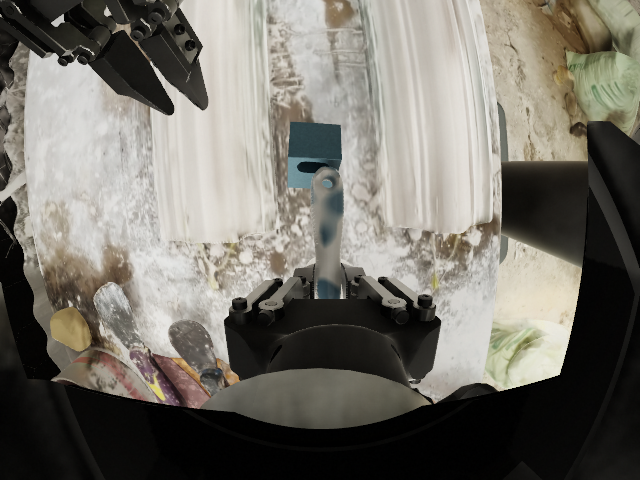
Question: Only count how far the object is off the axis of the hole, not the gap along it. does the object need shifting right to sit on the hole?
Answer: no

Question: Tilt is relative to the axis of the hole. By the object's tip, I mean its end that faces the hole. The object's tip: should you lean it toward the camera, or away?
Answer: away

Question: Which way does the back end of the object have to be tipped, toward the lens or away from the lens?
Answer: Toward the lens

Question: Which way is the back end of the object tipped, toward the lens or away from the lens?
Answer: Away from the lens

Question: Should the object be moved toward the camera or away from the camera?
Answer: away from the camera
